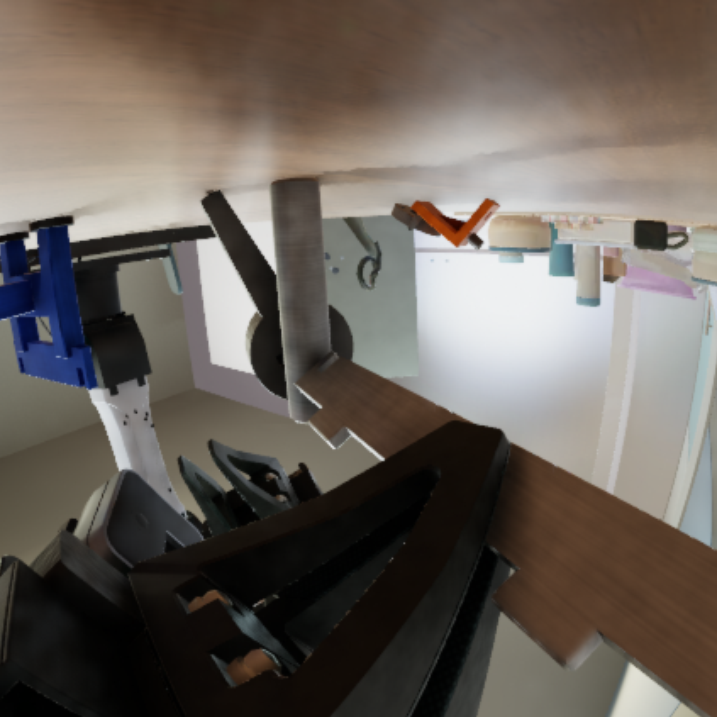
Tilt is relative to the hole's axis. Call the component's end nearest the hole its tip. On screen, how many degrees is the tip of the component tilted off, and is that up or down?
3°, down

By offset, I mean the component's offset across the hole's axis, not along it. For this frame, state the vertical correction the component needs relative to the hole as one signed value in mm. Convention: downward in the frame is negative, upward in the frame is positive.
+1.6 mm

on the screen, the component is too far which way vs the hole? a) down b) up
a

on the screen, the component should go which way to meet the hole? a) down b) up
b

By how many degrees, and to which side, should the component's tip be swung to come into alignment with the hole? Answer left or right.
5 degrees, right

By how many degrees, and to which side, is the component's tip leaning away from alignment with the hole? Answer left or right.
5 degrees, left

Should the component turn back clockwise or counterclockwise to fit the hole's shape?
clockwise

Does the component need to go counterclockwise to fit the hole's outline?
No

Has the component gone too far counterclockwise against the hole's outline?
Yes
